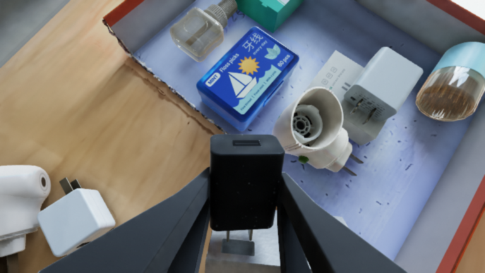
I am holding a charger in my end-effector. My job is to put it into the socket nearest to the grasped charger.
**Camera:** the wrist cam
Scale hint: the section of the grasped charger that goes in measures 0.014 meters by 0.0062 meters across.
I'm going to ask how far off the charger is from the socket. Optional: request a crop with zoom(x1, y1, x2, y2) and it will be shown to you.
zoom(170, 150, 290, 270)
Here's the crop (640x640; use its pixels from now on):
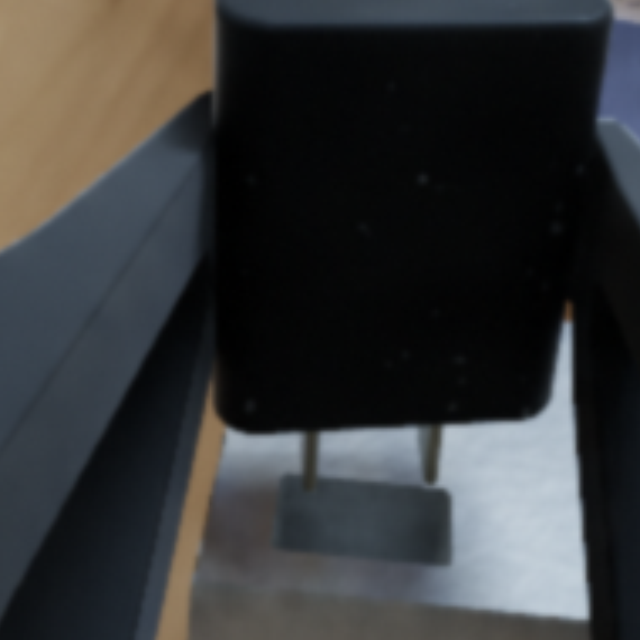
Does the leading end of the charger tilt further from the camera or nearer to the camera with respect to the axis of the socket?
Further
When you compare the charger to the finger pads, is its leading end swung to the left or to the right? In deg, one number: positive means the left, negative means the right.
0
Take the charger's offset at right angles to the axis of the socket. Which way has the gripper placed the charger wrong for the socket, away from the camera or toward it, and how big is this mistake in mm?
Away from the camera, 5 mm.
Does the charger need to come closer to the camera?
Yes.
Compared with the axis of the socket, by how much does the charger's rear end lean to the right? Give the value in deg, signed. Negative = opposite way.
-1
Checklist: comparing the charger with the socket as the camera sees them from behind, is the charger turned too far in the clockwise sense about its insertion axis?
No
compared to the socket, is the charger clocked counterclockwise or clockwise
counterclockwise
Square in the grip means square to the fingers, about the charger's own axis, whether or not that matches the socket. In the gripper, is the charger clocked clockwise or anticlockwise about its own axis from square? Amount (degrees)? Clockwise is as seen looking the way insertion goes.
10 deg anticlockwise
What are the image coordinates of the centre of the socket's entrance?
[363, 518]
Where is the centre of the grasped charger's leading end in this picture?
[367, 466]
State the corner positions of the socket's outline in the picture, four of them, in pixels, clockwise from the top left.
[280, 472], [450, 489], [453, 567], [269, 549]
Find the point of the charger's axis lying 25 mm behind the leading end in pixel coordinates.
[382, 281]
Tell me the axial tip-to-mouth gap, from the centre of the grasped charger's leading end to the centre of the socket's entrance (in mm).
2
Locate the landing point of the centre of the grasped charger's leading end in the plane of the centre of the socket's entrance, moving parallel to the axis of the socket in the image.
[365, 483]
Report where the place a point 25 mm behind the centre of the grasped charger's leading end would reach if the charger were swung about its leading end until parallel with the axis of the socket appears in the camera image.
[391, 261]
